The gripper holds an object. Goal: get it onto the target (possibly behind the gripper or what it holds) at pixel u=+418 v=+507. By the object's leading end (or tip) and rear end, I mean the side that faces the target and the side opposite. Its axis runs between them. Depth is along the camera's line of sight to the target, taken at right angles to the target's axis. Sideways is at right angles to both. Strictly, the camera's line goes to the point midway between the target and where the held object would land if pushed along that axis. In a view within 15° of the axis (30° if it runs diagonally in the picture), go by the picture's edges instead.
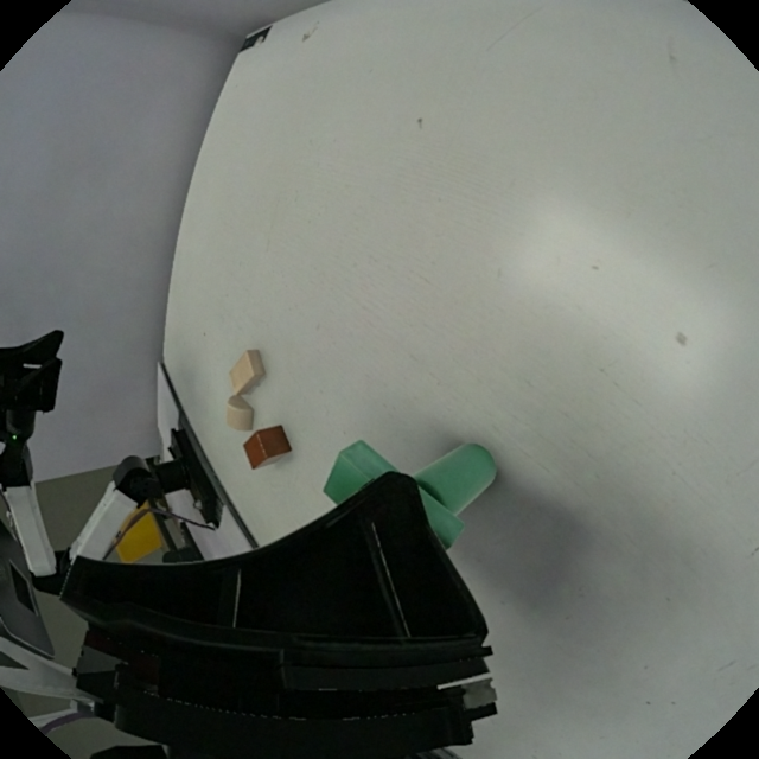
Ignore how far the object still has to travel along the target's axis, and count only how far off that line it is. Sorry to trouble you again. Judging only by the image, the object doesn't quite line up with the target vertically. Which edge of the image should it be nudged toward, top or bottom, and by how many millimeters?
Bottom, 8.1 mm

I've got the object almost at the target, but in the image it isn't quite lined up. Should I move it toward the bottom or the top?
bottom

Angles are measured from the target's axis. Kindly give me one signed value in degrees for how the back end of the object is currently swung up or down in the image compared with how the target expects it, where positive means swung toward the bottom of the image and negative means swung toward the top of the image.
+8.4°

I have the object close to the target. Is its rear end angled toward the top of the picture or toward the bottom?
Bottom
